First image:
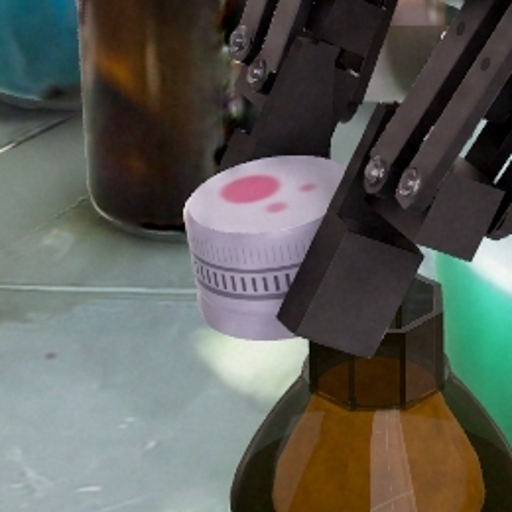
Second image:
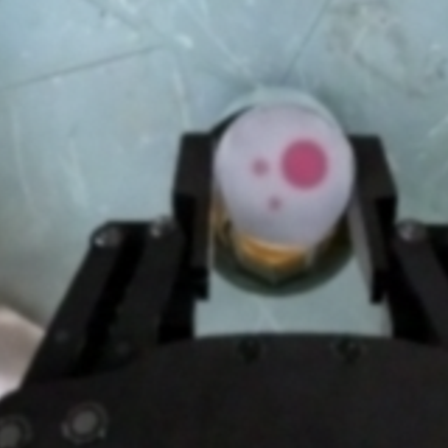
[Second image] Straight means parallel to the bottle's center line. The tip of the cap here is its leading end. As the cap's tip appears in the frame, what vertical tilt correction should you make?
Tip tilted up
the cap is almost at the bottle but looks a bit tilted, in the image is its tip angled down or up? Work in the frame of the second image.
its tip is angled down.
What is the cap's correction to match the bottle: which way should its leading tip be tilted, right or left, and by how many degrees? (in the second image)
Right, 4 degrees
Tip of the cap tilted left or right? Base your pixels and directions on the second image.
Left
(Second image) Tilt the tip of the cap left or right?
Right
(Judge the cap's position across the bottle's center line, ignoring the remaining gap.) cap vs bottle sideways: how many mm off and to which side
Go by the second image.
1 mm, right
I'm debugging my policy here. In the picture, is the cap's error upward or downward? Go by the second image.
Upward
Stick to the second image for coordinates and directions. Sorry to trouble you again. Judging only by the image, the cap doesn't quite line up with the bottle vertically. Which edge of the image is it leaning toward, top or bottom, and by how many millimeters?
Top, 15 mm
